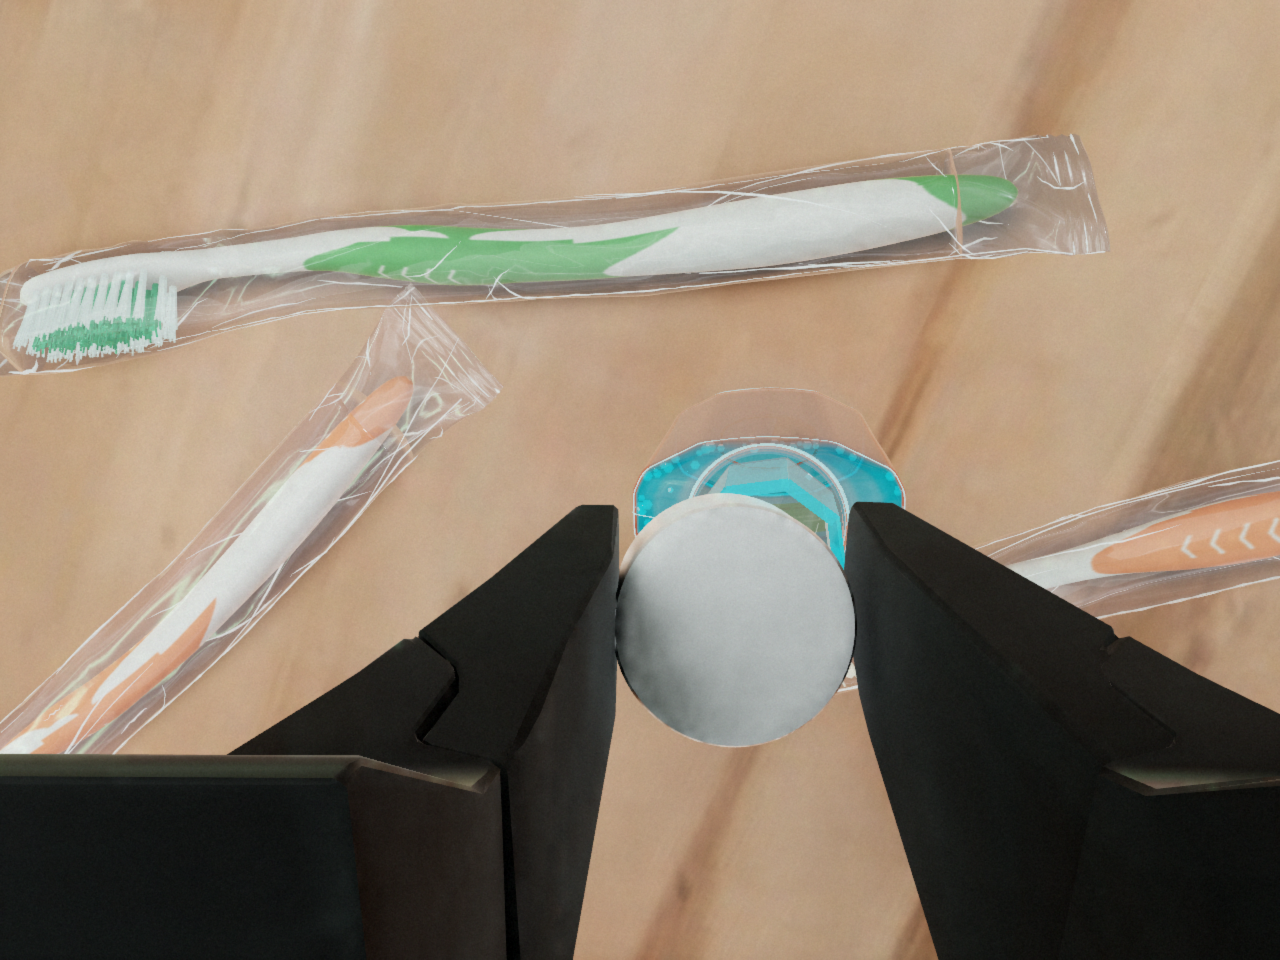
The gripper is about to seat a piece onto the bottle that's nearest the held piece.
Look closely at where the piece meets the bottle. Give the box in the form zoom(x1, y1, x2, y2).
zoom(520, 360, 920, 760)
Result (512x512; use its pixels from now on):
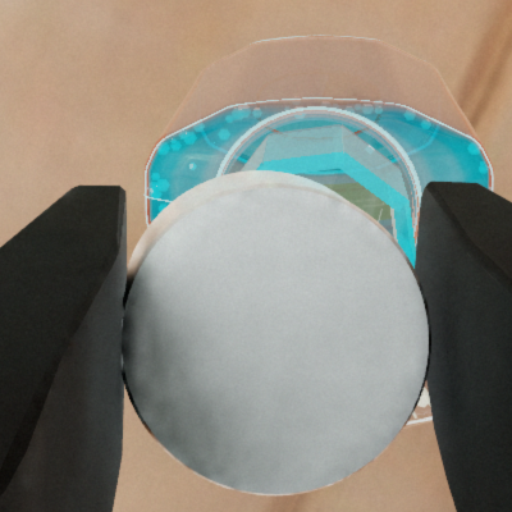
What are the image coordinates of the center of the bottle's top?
(316, 251)
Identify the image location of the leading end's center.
(259, 309)
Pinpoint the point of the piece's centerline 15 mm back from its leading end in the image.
(271, 334)
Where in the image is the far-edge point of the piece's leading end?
(249, 447)
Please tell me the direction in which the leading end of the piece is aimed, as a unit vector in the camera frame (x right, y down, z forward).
[0.02, -0.01, 1.00]
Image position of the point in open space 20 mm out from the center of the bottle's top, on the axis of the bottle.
(315, 321)
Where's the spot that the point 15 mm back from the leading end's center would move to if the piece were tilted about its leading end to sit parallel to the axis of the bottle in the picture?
(250, 370)
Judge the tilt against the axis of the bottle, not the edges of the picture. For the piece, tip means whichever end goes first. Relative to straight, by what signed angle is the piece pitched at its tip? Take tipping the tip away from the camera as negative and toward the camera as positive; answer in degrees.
-10.4°
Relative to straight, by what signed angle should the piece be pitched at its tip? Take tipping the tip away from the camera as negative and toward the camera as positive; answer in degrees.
+10.4°
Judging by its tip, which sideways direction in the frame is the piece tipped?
Left
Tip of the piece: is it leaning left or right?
Left.
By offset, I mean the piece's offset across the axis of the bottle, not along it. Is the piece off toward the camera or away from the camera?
away from the camera
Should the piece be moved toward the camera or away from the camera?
toward the camera
